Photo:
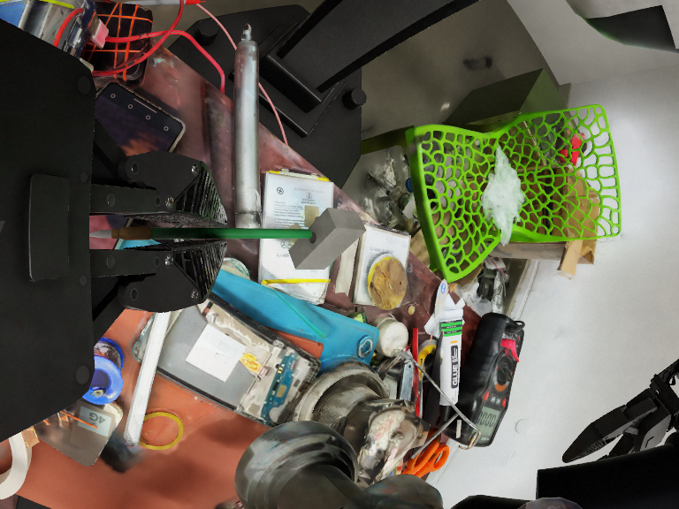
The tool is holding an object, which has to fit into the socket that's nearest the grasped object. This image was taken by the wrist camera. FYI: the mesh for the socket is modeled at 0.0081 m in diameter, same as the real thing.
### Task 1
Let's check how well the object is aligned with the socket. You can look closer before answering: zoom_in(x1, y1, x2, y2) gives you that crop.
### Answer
zoom_in(250, 190, 350, 290)
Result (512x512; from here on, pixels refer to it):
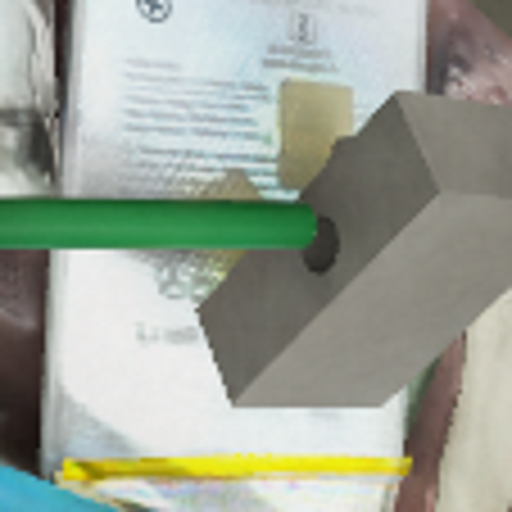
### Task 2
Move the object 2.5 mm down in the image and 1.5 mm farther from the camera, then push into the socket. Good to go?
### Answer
Not yet. Swing the object's back end 3 degrees up in the image, pivoting on its leading end. Then make that move, and push it straight in.
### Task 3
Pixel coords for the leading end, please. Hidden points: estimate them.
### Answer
(303,225)
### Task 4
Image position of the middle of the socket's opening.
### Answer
(319,244)
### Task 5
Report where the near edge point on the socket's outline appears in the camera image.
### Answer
(339,246)
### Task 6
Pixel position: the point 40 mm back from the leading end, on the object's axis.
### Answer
(50,223)
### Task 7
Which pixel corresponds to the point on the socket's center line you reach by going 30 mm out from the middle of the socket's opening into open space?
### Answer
(139,231)
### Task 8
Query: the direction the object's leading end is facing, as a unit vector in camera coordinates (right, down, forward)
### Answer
[0.71, -0.03, 0.70]
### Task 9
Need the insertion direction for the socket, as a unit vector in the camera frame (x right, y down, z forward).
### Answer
[0.71, 0.03, 0.70]
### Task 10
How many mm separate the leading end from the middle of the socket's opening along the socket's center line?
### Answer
4.4 mm
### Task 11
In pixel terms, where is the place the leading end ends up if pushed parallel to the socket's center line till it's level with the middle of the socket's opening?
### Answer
(328,227)
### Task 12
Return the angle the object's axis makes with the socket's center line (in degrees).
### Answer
3 degrees
